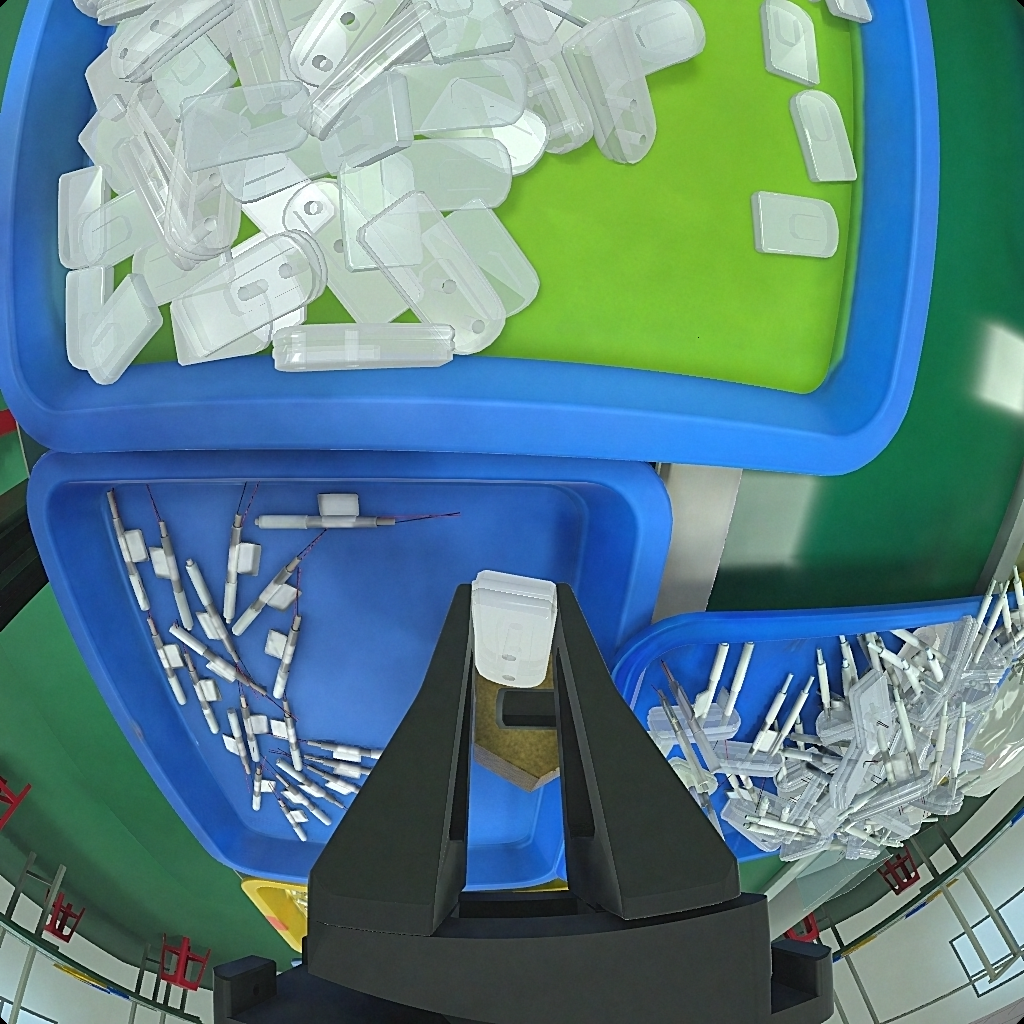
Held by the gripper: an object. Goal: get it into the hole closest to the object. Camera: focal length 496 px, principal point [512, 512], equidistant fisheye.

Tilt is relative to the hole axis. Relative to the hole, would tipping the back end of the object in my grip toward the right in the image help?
Yes

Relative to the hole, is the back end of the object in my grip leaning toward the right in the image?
No

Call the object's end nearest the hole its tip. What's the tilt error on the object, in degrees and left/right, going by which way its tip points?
4° right

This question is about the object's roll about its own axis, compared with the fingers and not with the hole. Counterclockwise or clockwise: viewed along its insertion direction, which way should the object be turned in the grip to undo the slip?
It should be turned counterclockwise in the grip.

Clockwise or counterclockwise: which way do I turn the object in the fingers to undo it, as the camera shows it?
counterclockwise

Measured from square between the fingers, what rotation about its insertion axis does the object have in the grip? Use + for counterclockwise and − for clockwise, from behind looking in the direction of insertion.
-13°

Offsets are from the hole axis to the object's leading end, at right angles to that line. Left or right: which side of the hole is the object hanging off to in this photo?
left

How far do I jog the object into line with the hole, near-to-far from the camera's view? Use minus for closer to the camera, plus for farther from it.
-6.6 mm

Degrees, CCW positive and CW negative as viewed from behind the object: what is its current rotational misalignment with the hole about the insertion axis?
-12°
